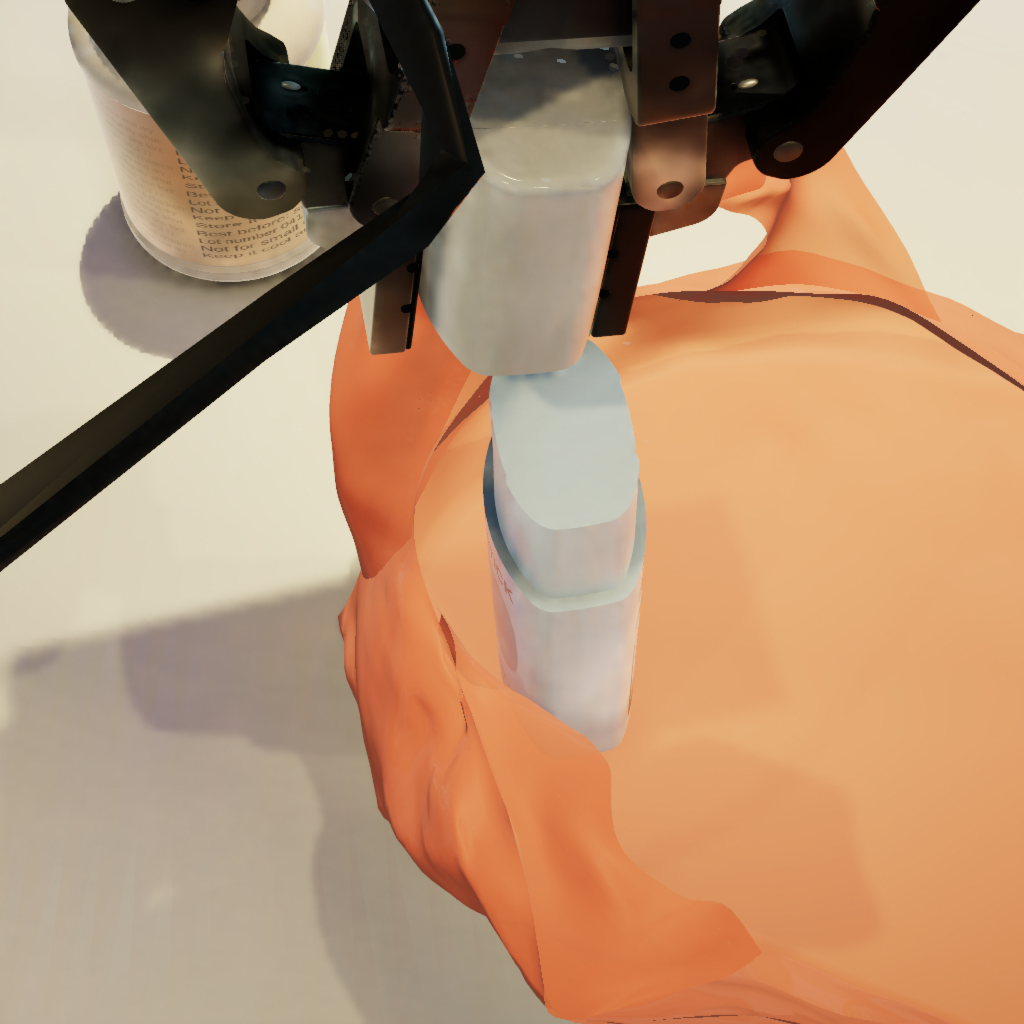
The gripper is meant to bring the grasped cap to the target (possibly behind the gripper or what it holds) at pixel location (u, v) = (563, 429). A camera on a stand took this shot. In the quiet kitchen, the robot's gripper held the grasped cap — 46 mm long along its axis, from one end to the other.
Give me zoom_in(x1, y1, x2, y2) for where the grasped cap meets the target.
zoom_in(200, 40, 830, 670)
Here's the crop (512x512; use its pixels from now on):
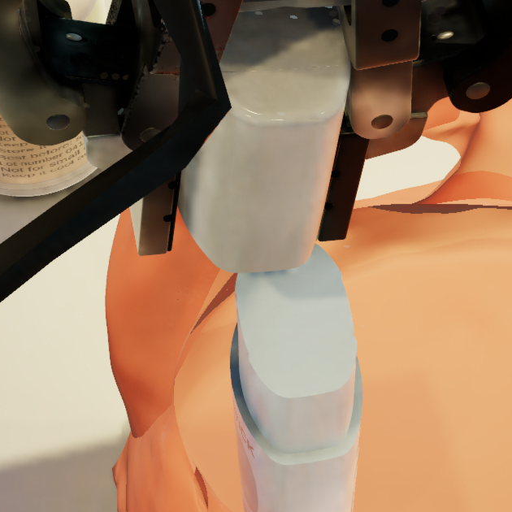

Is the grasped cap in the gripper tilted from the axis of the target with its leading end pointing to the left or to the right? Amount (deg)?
Left, 7°

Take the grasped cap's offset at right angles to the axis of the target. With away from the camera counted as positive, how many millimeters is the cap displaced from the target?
12.4 mm

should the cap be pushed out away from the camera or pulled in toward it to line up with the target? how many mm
pulled in toward the camera, 12.4 mm

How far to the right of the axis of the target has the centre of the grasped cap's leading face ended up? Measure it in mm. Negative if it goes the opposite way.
-9.5

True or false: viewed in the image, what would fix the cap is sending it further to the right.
True

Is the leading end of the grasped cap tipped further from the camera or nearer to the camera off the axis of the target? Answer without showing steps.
Nearer

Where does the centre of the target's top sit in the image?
[295, 316]

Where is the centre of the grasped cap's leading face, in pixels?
[245, 185]

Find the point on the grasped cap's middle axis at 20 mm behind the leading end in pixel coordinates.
[255, 119]

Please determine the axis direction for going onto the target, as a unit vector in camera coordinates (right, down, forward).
[0.03, 0.48, 0.88]

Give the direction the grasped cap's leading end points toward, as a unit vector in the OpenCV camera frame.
[-0.10, 0.55, 0.83]

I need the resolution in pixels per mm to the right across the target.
4.6

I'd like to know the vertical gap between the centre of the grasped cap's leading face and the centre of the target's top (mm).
32.4 mm

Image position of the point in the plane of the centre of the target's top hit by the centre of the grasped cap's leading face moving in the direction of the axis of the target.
[250, 270]

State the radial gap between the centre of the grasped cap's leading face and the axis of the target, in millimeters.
15.6 mm
